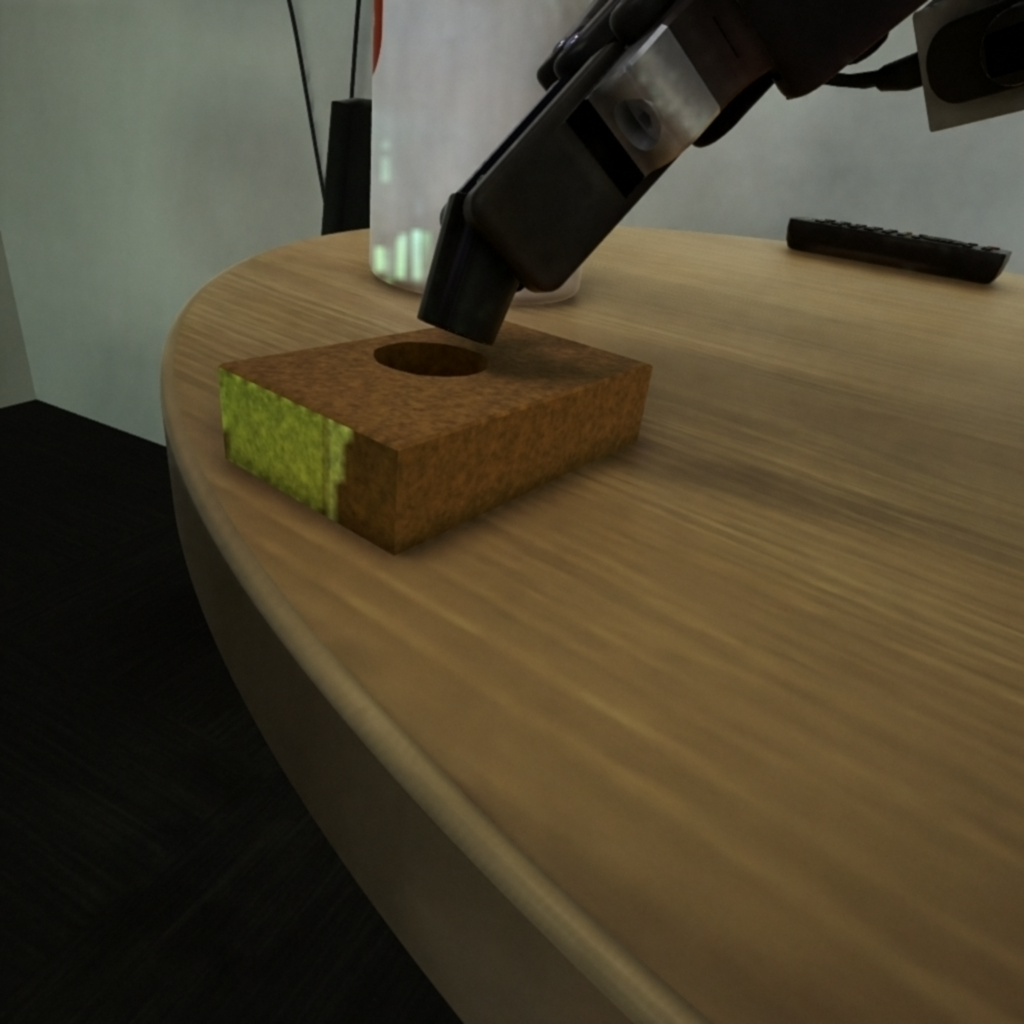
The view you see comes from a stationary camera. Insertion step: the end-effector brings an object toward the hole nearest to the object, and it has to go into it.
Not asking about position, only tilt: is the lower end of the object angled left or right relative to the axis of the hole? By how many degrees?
Left, 14.9 degrees

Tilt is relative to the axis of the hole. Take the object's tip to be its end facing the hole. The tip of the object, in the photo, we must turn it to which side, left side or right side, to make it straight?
right

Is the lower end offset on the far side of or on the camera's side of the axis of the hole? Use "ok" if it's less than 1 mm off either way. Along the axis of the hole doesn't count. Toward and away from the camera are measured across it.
ok

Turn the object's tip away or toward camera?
away

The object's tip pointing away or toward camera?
toward
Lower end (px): (454, 333)
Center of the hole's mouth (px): (432, 358)
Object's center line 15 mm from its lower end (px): (480, 256)
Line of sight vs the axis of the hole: 73.7 degrees
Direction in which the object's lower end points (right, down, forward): [-0.34, 0.92, 0.18]
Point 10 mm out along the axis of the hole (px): (435, 306)
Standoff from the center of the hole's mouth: 5 mm
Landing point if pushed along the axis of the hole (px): (452, 359)
